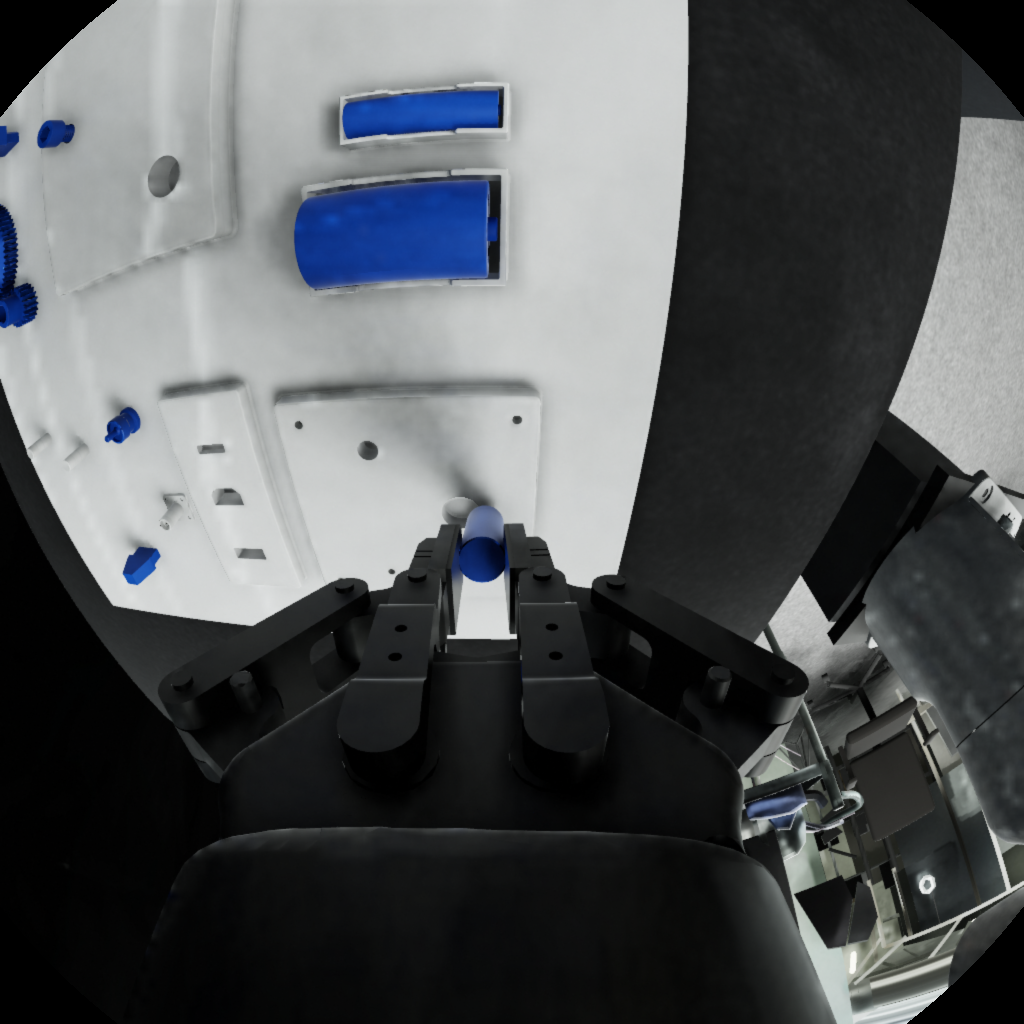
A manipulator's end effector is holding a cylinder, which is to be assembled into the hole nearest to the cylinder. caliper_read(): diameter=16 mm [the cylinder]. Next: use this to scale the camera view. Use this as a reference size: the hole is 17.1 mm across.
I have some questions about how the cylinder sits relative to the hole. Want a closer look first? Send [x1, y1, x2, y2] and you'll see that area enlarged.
[350, 470, 580, 700]
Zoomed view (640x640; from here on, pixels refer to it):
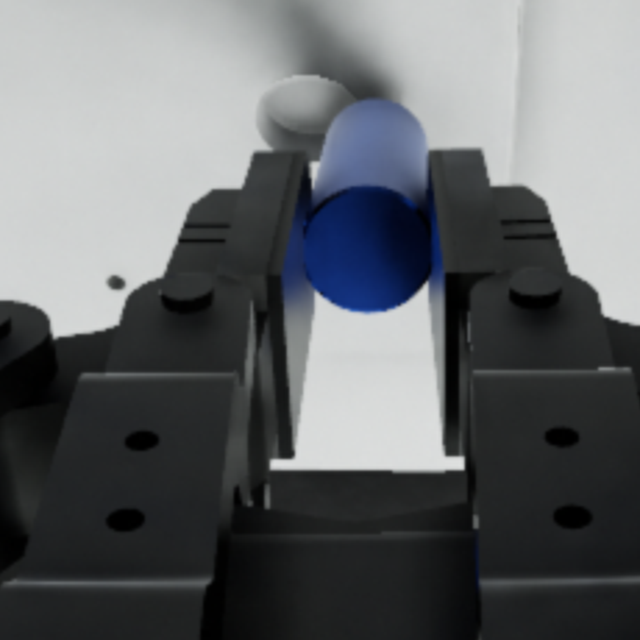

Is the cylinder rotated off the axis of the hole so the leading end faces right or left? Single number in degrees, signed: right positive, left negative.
+2

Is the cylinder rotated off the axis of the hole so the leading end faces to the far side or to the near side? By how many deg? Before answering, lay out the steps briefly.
Leading end at (376, 148)
30 mm back along its center line: (371, 204)
If it were straight, that would be at (371, 284)
The difference has a component of 66.3 px to the near side
At about 5.43 px/mm, that's 66.3 / 5.43 = 12.2 mm
Its rear end leans asin(12.2 / 30) = 24° that way, so its leading end points to the far side
Answer: far side, 24°
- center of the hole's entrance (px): (308, 120)
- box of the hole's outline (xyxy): [255, 75, 362, 161]
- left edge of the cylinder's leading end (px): (324, 144)
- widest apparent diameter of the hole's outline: 108 px
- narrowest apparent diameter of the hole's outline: 85 px
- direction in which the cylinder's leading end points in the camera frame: [-0.04, -0.22, 0.97]
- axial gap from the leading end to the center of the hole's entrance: 6.5 mm
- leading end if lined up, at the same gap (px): (305, 145)
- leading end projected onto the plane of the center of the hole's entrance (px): (377, 123)
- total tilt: 24°
